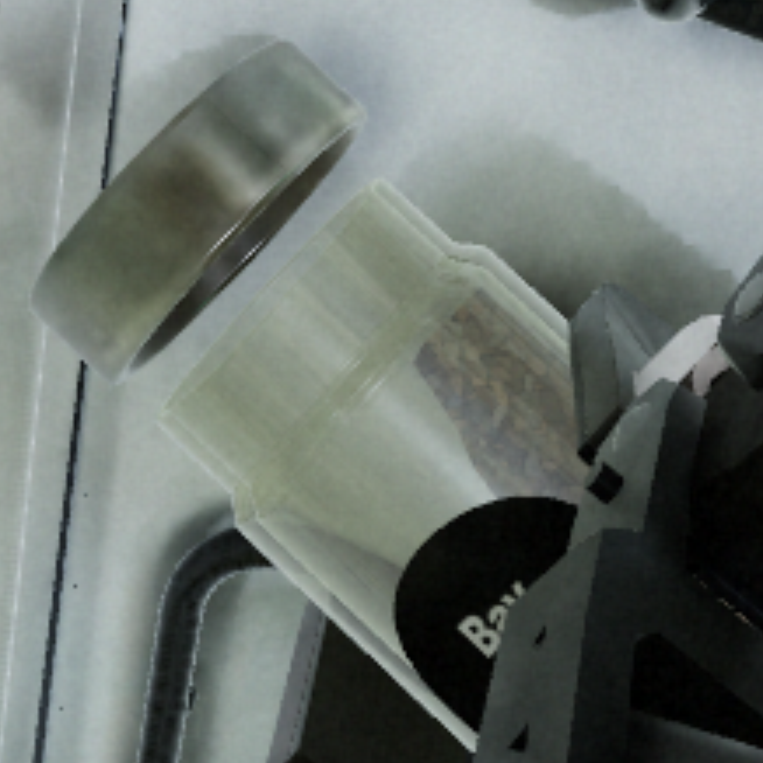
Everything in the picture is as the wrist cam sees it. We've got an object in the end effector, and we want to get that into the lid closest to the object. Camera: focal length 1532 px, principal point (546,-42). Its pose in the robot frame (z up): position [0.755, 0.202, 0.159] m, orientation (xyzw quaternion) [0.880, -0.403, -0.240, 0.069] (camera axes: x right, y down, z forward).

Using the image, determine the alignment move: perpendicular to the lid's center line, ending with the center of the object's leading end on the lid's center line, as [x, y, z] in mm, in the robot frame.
[0.4, 0.0, -2.7]
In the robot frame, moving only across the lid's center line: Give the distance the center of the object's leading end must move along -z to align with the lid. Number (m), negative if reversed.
+0.003
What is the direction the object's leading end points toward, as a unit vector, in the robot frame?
[-0.01, 1.00, -0.01]
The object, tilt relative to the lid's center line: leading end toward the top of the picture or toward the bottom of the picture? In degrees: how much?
0 deg
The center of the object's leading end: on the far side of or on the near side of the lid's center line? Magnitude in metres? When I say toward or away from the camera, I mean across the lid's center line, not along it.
Can't tell exactly from this view: somewhere between 0.013 m to the near side and 0.008 m to the far side. I'd look again from closer, or from another side.
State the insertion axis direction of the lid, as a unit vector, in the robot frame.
[0.00, 1.00, 0.01]
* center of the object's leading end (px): (271,295)
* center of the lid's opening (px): (246,247)
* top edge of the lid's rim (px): (357,128)
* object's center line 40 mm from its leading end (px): (522,528)
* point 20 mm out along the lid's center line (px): (369,360)
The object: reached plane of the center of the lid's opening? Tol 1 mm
no
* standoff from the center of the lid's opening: 0.006 m
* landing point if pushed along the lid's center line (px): (233,260)
